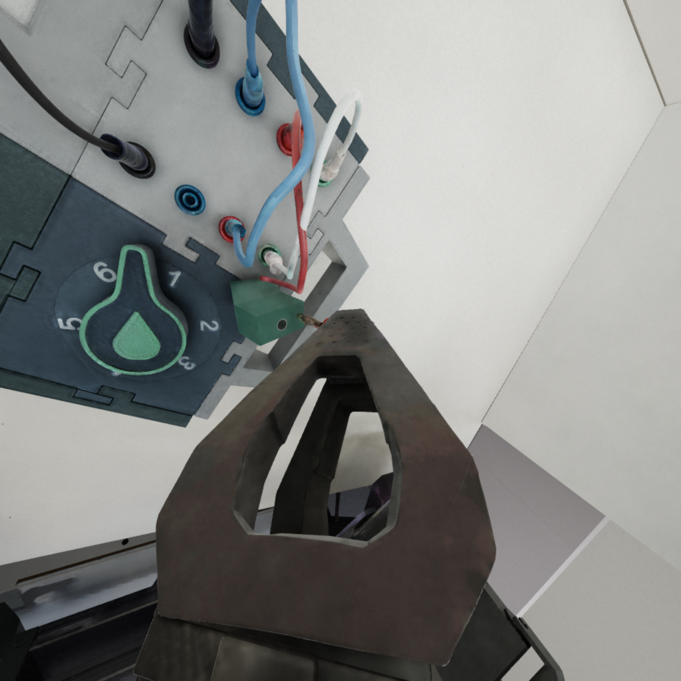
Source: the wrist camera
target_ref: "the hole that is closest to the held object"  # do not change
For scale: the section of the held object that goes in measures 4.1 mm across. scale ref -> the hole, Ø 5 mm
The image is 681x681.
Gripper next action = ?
Move the held object 7 mm toward the bottom of the picture and 4 mm nearer to the camera. Then guide it straight in.
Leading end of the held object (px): (298,315)
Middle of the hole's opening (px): (282,324)
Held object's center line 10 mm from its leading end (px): (313,322)
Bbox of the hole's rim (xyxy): [277, 319, 286, 330]
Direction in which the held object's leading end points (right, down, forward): [-0.76, -0.37, 0.54]
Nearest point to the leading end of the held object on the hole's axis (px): (285,326)
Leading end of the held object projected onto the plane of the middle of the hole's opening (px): (294,314)
